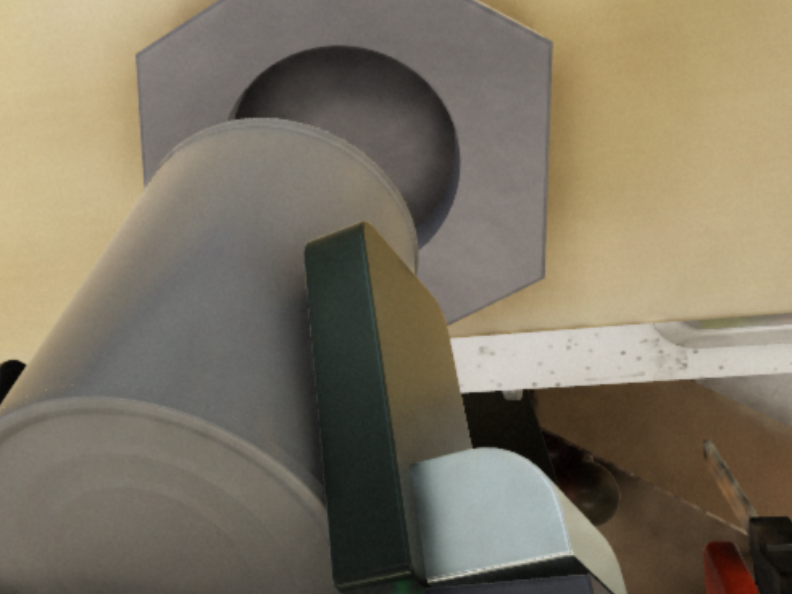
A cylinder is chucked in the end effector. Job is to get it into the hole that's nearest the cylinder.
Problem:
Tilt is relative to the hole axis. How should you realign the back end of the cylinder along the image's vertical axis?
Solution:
Tilt it up

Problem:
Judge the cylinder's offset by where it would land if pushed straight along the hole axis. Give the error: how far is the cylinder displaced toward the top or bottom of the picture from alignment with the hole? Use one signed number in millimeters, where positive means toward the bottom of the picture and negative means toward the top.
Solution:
+4.0 mm

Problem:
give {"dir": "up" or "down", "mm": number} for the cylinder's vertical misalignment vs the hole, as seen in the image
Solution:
{"dir": "down", "mm": 4.0}

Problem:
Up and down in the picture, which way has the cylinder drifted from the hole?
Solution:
Down

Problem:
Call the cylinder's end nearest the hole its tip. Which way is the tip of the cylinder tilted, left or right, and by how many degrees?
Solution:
Right, 5 degrees

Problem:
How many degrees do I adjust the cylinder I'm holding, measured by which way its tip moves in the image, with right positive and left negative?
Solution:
-5°

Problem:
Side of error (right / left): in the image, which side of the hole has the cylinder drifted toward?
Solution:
Left

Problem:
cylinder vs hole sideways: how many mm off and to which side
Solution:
7.3 mm, left
